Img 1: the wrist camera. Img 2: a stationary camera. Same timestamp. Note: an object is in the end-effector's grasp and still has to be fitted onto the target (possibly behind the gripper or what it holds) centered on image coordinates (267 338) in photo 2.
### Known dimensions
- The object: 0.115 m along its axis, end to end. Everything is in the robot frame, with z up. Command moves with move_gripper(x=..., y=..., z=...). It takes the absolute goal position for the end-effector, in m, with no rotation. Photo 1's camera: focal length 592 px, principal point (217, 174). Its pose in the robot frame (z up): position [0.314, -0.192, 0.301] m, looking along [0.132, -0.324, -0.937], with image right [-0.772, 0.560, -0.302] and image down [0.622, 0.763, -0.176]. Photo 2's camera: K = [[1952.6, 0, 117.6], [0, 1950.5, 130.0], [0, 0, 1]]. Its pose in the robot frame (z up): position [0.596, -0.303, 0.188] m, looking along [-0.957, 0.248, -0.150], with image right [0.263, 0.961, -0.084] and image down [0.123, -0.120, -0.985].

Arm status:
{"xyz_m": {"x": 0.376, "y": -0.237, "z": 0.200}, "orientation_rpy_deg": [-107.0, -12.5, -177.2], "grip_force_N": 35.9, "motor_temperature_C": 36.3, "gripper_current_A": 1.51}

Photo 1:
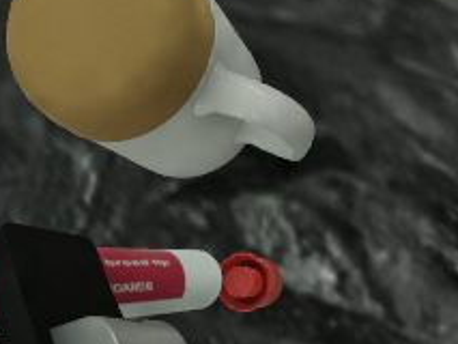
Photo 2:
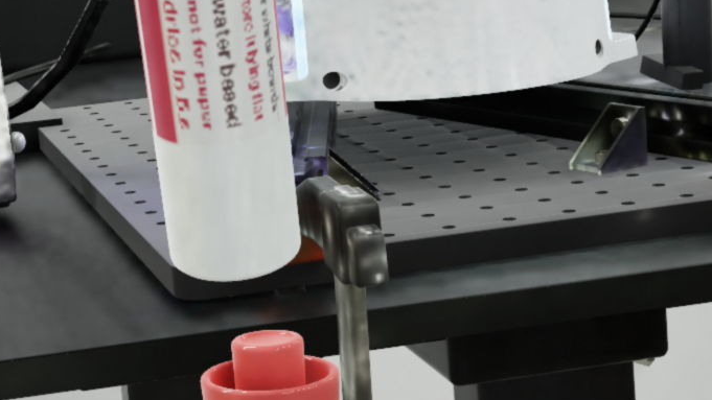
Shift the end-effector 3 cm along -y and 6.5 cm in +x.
move_gripper(x=0.441, y=-0.267, z=0.200)
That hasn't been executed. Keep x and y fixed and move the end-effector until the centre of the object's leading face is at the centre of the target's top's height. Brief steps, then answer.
Now at {"x": 0.376, "y": -0.237, "z": 0.200}
Move by {"x": 0.000, "y": 0.000, "z": -0.014}
x: 0.376 + 0.000 = 0.376
y: -0.237 + 0.000 = -0.237
z: 0.200 - 0.014 = 0.186
Answer: move_gripper(x=0.376, y=-0.237, z=0.186)
